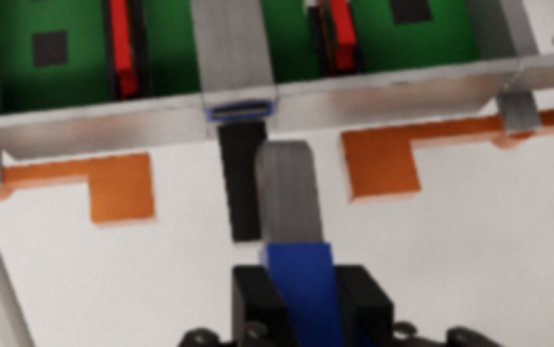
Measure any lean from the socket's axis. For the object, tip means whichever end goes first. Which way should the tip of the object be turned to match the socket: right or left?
Left
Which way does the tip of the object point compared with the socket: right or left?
Right
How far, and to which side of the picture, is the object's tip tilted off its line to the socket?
3.0° to the right
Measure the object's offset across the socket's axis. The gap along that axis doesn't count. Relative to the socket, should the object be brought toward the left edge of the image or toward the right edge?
It should be brought toward the left edge.
